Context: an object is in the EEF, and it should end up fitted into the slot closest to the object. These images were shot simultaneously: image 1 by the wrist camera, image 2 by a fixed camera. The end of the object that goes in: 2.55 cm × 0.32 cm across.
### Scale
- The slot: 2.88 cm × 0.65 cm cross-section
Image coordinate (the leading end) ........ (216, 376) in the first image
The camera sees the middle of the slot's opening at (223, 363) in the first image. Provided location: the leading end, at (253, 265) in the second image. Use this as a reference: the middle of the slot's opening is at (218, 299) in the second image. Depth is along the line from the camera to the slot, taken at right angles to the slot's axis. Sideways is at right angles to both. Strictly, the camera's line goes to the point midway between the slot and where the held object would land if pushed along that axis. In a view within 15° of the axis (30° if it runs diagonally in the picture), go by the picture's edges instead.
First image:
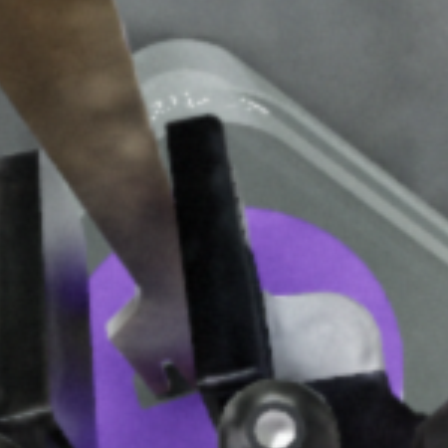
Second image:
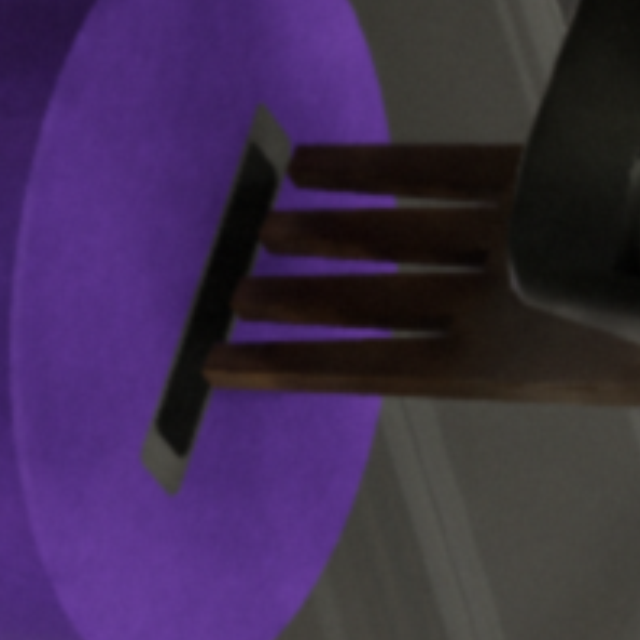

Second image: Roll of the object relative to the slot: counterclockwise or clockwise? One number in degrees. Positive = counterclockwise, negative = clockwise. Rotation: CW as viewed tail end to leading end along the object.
-7
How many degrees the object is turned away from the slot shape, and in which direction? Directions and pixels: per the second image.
7° clockwise
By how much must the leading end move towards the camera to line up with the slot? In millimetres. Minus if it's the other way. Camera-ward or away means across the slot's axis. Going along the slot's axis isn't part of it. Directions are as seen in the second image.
-2.5
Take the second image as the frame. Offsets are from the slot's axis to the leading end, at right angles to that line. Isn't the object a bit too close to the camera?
Yes
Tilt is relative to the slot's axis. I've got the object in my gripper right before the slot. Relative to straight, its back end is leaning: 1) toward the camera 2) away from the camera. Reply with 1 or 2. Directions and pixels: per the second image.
1
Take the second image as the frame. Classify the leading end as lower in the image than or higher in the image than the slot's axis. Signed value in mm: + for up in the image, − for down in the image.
3.2
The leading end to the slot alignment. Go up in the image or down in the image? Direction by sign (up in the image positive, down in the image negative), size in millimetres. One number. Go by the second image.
-3.2
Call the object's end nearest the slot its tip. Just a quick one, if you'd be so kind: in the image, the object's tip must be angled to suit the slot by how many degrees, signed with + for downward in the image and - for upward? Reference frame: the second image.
-3°
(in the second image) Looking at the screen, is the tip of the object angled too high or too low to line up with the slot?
Too low
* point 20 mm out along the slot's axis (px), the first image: (208, 326)
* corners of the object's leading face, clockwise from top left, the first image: (151, 380), (279, 356), (282, 371), (154, 395)
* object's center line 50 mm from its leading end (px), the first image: (179, 300)
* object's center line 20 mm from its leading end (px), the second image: (449, 269)
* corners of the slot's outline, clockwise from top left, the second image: (252, 137), (280, 175), (183, 463), (154, 427)
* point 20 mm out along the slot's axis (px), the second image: (422, 317)
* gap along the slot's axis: 4.5 mm
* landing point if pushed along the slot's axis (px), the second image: (207, 261)
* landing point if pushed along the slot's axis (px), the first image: (219, 383)
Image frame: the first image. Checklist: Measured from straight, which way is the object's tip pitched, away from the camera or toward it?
The tip is pitched 6° away from the camera.
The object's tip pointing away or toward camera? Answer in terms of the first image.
away
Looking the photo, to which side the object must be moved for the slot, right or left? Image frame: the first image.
Right
